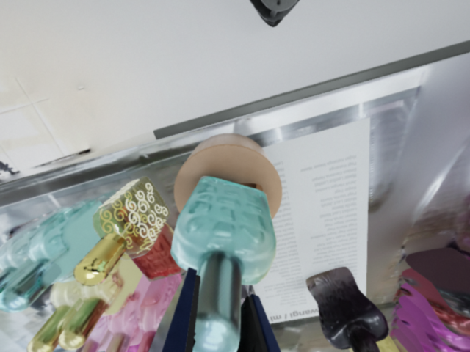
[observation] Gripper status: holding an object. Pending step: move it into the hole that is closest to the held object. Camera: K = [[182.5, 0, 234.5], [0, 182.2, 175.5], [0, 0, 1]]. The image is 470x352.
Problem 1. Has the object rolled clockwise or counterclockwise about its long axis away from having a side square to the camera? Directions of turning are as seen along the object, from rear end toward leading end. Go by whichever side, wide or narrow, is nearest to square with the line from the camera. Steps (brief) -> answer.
Across its leading end, its midline runs from (198, 186) to (262, 204)
Square to the camera, that would run from (198, 190) to (263, 200)
So it's rolled about 8° clockwise
Final answer: Clockwise

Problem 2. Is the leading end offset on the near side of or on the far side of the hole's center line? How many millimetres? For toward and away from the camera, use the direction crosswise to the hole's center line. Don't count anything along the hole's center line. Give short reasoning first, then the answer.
Leading end at (231, 195), hole at (228, 197)
Gap along the axis ≈ 5.6 mm
Pushed straight in, it lands at (231, 192)
Its miss has a component of 4.8 px to the near side
Scale that way ≈ 0.95 px/mm
Offset = 4.8 / 0.95 = 5.1 mm
Final answer: Near side, 5.1 mm

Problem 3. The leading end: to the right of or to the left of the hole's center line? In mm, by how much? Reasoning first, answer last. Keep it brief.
Leading end at (231, 195), hole at (228, 197)
Gap along the axis ≈ 5.6 mm
Pushed straight in, it lands at (231, 192)
Its miss has a component of 2.7 px right
Scale that way ≈ 1.08 px/mm
Offset = 2.7 / 1.08 = 2.5 mm
Final answer: Right, 2.5 mm

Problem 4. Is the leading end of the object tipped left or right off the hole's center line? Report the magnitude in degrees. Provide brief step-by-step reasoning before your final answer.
Leading end at (231, 195)
50 mm back along its center line: (225, 232)
If it were straight, that would be at (230, 233)
The difference has a component of 5.3 px left
At about 1.56 px/mm, that's 5.3 / 1.56 = 3.4 mm
Its rear end leans asin(3.4 / 50) = 4° that way, so its leading end points right
Final answer: Right, 4 deg

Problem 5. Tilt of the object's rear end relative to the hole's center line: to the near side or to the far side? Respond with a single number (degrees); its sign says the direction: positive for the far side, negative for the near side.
-1

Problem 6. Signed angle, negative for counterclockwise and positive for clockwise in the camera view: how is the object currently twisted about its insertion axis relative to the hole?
14°

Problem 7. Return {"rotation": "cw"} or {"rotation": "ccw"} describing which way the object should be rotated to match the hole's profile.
{"rotation": "ccw"}

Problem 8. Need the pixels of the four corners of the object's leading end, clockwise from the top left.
(202, 173), (267, 191), (257, 216), (196, 199)

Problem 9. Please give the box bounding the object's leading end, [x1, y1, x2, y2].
[196, 173, 267, 216]

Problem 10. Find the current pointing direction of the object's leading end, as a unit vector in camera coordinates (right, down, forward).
[0.05, -0.37, 0.93]
